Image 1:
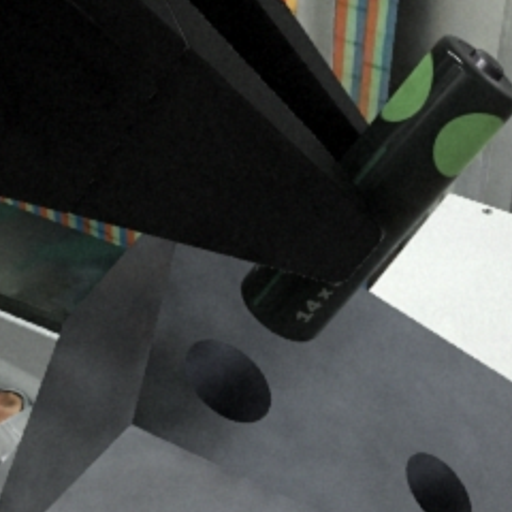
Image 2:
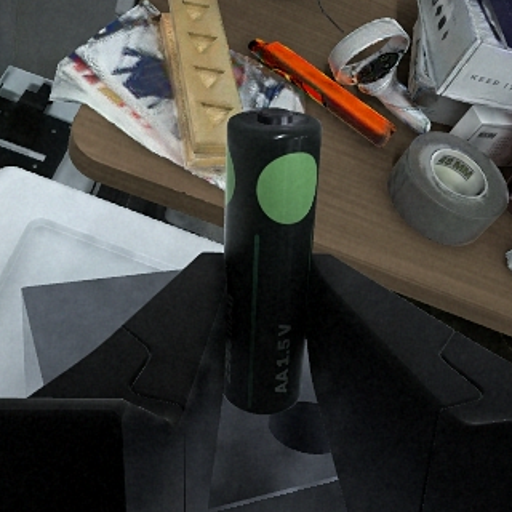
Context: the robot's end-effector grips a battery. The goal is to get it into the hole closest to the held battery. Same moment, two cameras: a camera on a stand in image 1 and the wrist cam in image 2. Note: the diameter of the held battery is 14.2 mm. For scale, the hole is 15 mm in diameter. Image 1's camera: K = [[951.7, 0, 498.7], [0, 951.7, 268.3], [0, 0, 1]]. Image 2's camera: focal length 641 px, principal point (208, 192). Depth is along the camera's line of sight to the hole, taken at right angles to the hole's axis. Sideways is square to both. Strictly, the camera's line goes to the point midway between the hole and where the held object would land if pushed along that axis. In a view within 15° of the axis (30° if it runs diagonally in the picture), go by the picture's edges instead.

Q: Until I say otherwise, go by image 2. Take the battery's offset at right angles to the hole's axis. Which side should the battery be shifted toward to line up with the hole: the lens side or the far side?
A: the far side
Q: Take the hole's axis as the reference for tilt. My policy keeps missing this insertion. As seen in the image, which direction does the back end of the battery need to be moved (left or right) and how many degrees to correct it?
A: Right, 2 degrees
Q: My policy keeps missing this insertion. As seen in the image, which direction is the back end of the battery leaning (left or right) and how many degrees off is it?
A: Left, 2 degrees
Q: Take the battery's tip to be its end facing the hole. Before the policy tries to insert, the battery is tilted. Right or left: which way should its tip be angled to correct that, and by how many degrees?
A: Left, 2 degrees
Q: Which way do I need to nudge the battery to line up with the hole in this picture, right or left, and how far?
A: Right, 9 mm
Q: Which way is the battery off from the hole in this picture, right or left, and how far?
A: Left, 9 mm
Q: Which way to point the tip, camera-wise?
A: Toward the camera.
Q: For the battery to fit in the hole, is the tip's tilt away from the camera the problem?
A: Yes
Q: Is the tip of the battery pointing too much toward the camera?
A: No
